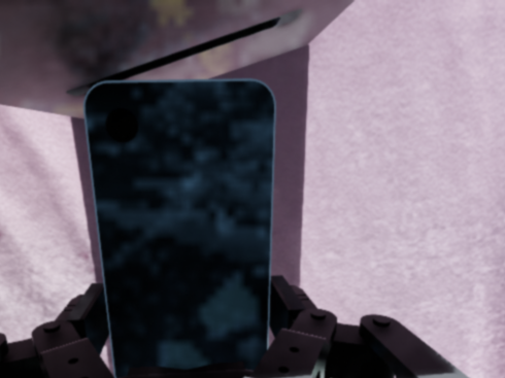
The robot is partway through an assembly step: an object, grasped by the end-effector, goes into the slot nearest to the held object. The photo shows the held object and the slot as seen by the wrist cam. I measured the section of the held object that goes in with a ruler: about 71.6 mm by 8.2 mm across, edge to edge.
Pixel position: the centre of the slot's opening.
[181, 55]
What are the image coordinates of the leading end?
[179, 80]
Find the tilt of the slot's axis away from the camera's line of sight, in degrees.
77°
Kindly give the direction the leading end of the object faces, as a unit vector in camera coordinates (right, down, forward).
[-0.03, -0.96, -0.28]
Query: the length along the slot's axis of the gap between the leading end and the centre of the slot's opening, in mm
8.2 mm
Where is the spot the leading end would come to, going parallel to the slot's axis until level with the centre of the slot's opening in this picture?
[172, 57]
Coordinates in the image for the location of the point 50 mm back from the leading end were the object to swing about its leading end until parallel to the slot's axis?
[218, 207]
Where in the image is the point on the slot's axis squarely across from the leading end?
[188, 78]
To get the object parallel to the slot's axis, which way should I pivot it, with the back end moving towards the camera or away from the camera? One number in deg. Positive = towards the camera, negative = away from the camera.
-2
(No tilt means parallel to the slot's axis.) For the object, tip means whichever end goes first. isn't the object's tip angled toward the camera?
no
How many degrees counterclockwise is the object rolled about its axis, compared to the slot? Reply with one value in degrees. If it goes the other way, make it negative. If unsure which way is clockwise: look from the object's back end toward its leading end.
-3
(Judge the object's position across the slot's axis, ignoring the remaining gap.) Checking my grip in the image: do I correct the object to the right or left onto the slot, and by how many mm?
Right, 3.4 mm
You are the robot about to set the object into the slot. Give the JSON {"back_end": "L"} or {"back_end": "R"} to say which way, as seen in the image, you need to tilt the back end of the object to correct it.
{"back_end": "R"}
